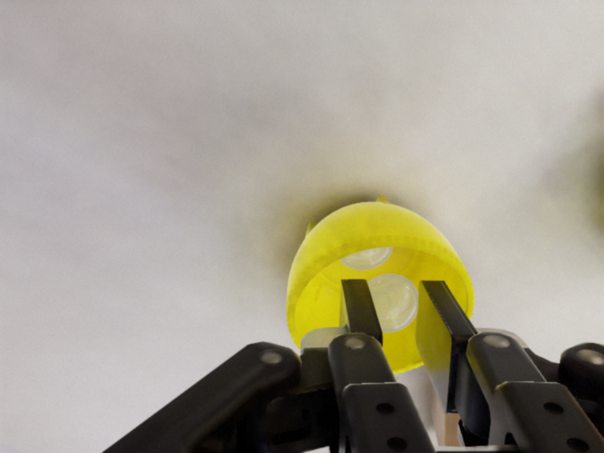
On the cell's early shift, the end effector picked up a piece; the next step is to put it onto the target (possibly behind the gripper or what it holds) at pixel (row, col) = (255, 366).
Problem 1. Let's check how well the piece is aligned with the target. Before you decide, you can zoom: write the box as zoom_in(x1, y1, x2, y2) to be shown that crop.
zoom_in(310, 210, 440, 340)
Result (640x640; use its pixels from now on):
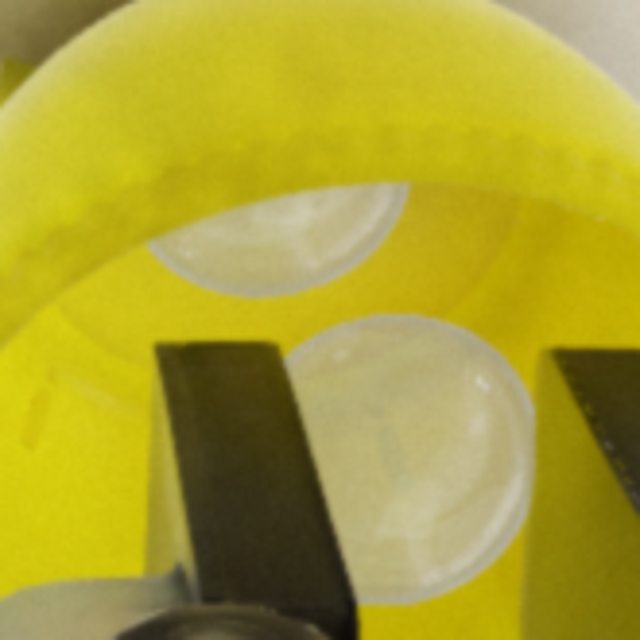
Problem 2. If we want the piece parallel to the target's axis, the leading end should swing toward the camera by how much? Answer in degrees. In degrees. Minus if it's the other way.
9
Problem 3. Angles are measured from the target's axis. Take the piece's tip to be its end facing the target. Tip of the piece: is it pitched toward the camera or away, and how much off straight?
Away, 9°
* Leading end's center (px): [379, 438]
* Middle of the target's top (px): [279, 222]
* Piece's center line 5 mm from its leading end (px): [392, 485]
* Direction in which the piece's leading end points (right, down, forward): [-0.02, -0.45, 0.89]
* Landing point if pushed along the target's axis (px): [320, 213]
